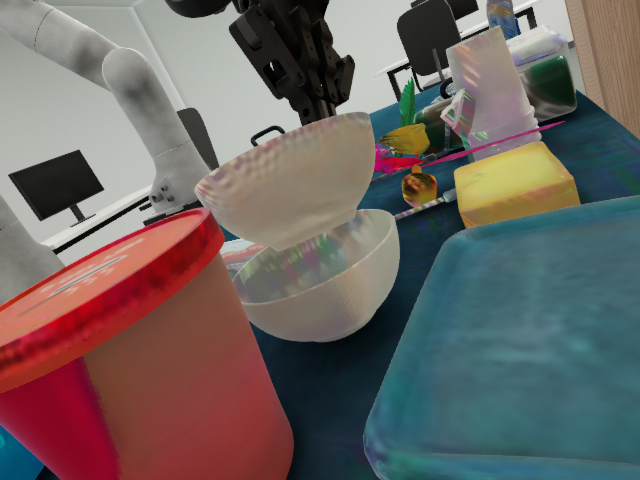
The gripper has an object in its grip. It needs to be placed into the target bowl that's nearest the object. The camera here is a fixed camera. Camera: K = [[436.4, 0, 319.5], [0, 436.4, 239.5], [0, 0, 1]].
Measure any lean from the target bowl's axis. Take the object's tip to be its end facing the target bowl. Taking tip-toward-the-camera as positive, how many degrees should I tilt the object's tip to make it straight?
-16 degrees
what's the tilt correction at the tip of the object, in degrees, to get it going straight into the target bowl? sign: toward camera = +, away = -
-16°
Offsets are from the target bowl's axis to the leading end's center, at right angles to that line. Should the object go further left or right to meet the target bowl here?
left
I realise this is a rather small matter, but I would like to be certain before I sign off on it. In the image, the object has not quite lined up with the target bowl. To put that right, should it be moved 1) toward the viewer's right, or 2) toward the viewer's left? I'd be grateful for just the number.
2
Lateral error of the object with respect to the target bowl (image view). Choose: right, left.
Right
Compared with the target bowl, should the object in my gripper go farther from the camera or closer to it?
It should go farther from the camera.
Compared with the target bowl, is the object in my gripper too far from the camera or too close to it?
It's too close to the camera.
